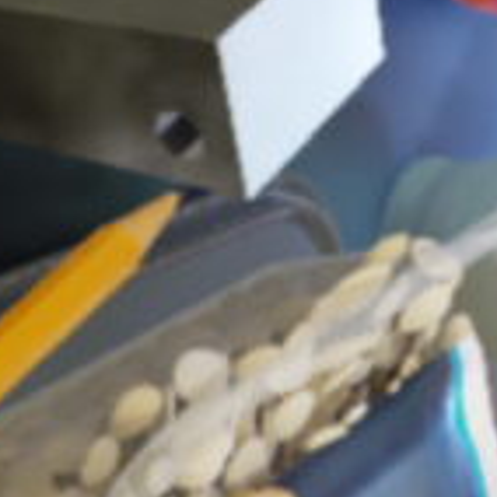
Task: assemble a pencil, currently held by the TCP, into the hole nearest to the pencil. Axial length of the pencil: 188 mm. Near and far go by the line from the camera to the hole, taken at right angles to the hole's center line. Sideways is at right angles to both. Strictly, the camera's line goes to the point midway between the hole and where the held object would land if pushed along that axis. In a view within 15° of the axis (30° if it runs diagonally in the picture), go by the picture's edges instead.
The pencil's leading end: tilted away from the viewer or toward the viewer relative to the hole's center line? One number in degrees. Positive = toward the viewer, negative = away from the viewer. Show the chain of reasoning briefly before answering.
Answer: Leading end at [185, 186]
30 mm back along its center line: [59, 303]
If it were straight, that would be at [66, 304]
The difference has a component of 4.5 px away from the viewer
At about 3.68 px/mm, that's 4.5 / 3.68 = 1.2 mm
Its tail end leans asin(1.2 / 30) = 2° that way, so its leading end points toward the viewer
Answer: +2

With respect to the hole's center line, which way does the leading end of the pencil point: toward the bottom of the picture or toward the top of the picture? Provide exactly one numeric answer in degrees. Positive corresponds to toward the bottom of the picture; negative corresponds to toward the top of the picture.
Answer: +2

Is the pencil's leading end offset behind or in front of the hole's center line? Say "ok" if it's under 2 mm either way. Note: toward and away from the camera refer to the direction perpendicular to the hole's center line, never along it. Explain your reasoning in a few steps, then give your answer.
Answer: Leading end at [185, 186], hole at [179, 135]
Gap along the axis ≈ 13.6 mm
Pushed straight in, it lands at [232, 139]
Its miss has a component of 35.5 px toward the viewer
Scale that way ≈ 4.01 px/mm
Offset = 35.5 / 4.01 = 8.9 mm
Answer: in front
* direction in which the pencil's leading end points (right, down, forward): [0.68, -0.62, 0.39]
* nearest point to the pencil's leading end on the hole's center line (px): [131, 181]
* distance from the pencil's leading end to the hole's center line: 10.9 mm
